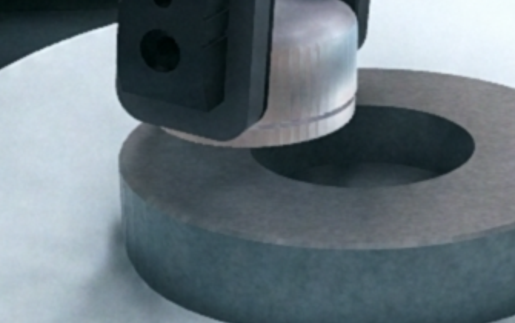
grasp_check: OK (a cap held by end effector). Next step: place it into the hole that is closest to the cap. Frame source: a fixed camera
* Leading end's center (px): [254, 111]

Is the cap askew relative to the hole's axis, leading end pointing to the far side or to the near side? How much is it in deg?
0°

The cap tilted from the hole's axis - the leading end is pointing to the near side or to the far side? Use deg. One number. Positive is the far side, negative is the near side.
0

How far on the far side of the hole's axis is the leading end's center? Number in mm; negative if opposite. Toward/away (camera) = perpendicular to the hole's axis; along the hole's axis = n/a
8

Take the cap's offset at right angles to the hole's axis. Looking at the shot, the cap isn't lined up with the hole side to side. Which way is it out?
Left

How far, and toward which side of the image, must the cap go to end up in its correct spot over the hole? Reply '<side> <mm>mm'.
right 17mm
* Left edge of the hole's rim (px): [249, 145]
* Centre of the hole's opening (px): [362, 143]
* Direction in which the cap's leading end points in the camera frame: [-0.01, 0.95, 0.32]

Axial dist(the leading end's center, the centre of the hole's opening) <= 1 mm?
No
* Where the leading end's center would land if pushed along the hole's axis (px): [255, 128]
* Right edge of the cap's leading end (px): [355, 110]
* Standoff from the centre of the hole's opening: 3 mm
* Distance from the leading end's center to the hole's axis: 19 mm
